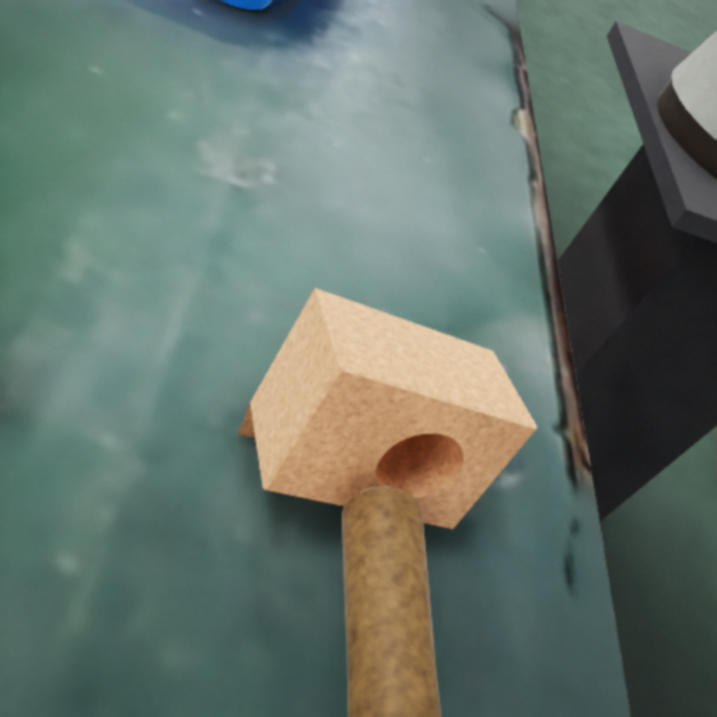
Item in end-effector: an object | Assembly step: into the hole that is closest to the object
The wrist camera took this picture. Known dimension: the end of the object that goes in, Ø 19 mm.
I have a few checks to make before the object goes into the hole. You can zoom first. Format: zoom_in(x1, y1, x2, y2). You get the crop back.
zoom_in(180, 327, 570, 717)
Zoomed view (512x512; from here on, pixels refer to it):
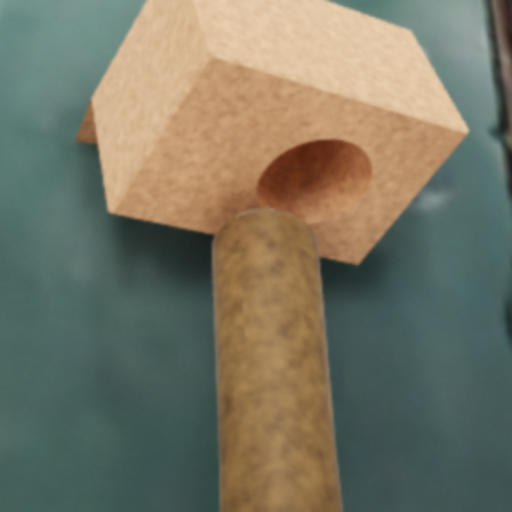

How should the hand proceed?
Tilt the object's rear end 10° right and 3° away from the camera, pivoting on its leading end. Shift the object 11.7 mm right and 4.6 mm toward the camera. Then push it straight in.

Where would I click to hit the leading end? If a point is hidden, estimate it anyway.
[263, 234]

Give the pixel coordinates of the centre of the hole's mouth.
[314, 183]

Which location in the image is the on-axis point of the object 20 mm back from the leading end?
[270, 326]

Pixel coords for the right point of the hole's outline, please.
[371, 163]

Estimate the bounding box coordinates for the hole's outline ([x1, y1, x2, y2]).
[256, 139, 371, 224]

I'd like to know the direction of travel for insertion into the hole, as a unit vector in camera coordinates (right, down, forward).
[-0.21, -0.61, 0.77]

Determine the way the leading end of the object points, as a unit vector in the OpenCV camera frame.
[-0.03, -0.61, 0.79]

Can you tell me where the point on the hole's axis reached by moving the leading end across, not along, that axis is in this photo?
[320, 197]

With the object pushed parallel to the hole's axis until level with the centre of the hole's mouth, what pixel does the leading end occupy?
[259, 219]
